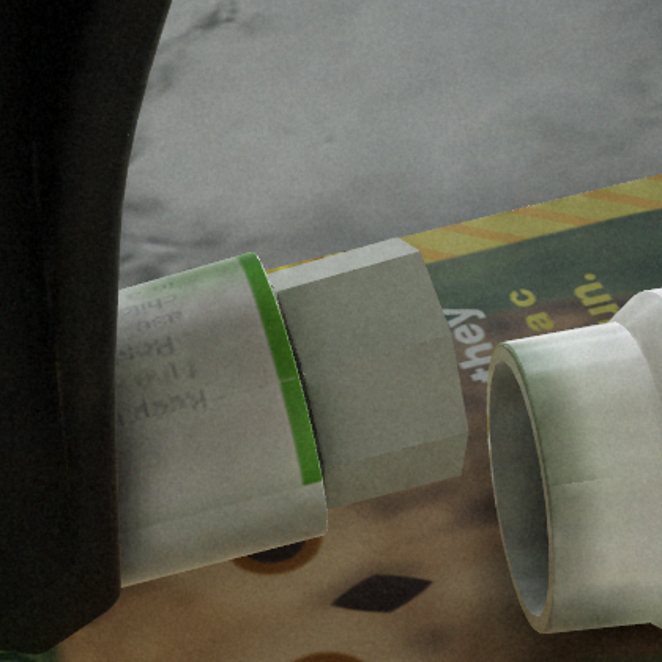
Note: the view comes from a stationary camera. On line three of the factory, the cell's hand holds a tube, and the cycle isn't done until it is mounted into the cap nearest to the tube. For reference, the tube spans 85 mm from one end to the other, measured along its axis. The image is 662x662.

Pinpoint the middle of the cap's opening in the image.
(517, 488)
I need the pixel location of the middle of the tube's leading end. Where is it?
(429, 355)
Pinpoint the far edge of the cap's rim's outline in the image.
(494, 485)
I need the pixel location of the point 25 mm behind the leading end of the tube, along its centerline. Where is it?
(179, 424)
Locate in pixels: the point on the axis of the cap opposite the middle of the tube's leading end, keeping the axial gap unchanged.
(446, 498)
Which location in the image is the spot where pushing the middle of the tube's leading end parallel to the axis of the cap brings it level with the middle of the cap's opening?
(501, 343)
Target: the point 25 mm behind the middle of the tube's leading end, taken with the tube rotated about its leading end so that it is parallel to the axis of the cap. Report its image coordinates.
(174, 397)
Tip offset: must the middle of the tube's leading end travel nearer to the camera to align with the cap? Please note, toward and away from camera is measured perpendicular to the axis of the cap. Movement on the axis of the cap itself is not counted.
No
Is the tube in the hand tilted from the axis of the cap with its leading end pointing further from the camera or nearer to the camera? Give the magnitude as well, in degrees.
Further, 4 degrees
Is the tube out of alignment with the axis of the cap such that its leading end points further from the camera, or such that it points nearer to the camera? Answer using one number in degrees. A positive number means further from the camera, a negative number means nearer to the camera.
4
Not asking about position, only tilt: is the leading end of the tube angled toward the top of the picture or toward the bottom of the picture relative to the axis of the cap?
Up
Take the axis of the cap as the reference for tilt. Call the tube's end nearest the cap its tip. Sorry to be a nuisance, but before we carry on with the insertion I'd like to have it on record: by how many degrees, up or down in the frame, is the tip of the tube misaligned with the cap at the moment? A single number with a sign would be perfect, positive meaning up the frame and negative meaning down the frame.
+6°
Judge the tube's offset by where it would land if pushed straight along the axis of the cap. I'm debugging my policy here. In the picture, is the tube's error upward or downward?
Upward
